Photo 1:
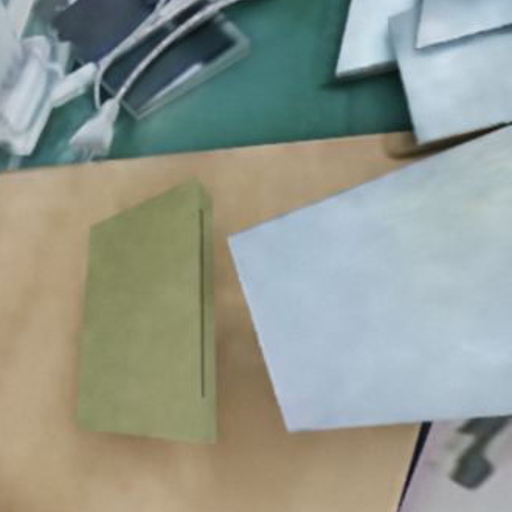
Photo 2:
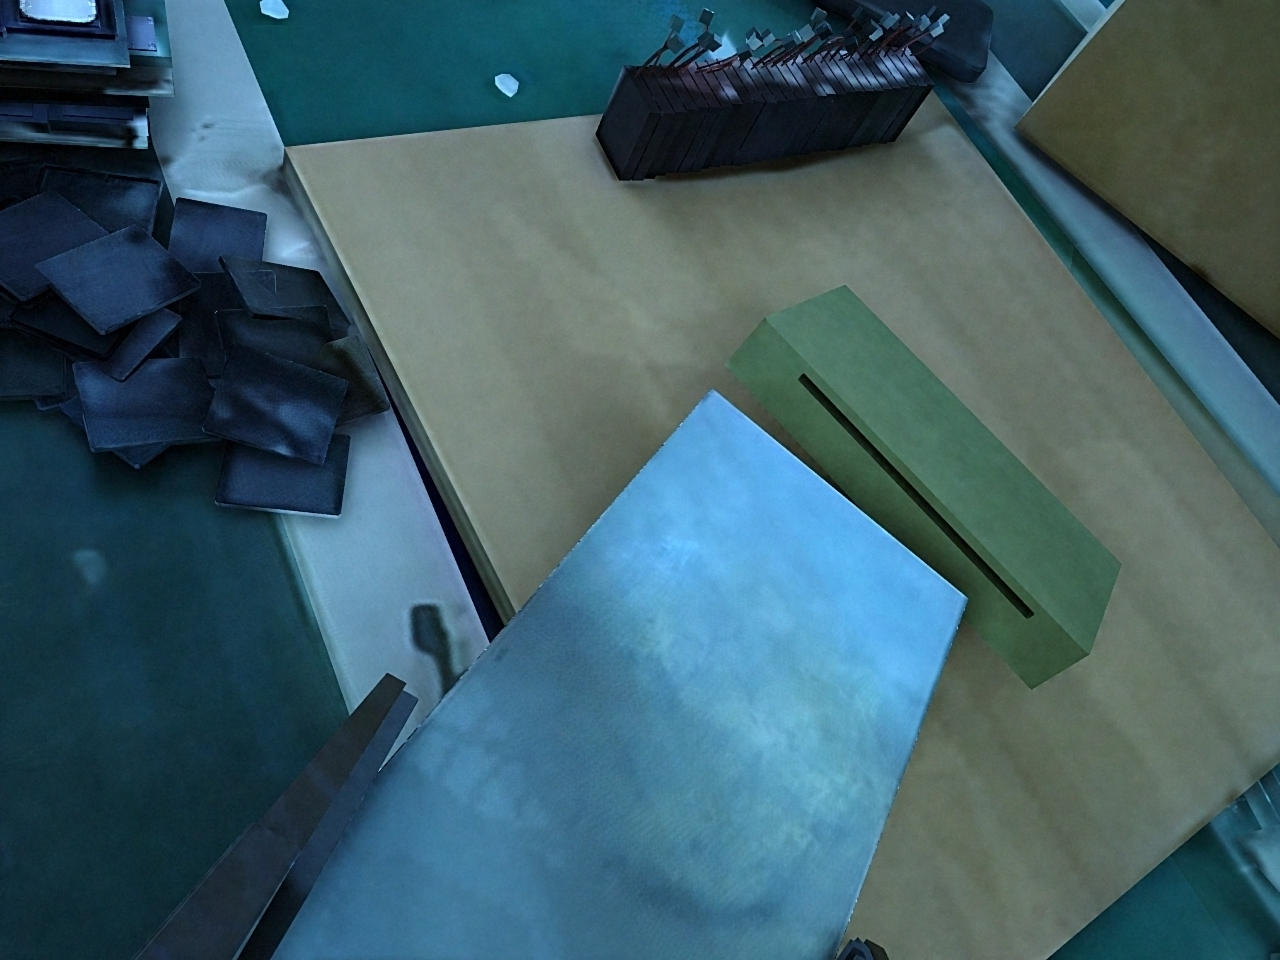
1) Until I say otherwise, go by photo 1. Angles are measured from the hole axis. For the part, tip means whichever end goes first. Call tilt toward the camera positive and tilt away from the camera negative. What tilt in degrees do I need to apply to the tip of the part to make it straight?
-14°

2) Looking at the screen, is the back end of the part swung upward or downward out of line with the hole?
upward

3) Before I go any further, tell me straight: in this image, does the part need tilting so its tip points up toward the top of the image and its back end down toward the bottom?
Yes

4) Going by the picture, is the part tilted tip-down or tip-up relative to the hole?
tip-down

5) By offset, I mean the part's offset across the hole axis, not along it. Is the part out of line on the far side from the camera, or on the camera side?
On the far side from the camera, 2.3 mm.

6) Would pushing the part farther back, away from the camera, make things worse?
Yes

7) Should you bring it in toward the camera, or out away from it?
In toward the camera

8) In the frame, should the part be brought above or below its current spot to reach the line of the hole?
Above
